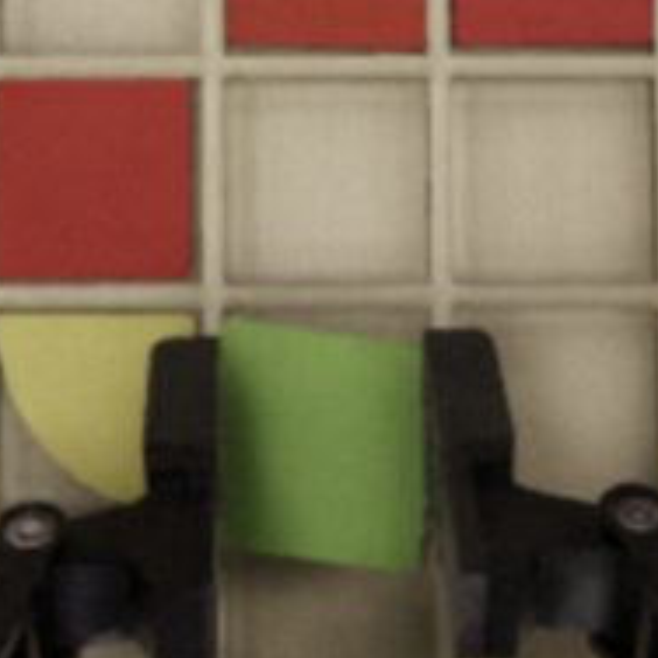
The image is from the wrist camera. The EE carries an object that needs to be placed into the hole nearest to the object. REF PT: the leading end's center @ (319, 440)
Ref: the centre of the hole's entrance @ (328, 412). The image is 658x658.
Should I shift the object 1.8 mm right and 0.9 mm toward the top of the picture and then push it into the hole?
Not yet. Twist the object 8 degrees counterclockwise, as seen from its rear end. Then make that move, and guide it straight in.

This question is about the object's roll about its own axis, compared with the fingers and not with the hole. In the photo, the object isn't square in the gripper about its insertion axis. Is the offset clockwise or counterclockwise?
Clockwise

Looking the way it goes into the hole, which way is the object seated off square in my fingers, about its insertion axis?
Clockwise
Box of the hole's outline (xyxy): [223, 306, 434, 519]
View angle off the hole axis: 9 degrees
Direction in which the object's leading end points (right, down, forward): [0.01, 0.04, 1.00]

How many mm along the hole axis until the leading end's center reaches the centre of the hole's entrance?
Can't tell exactly from nearly end-on: roughly 1 to 22 mm. A look from the side would settle it.
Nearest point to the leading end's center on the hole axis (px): (334, 433)
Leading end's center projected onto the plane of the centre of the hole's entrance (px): (314, 419)
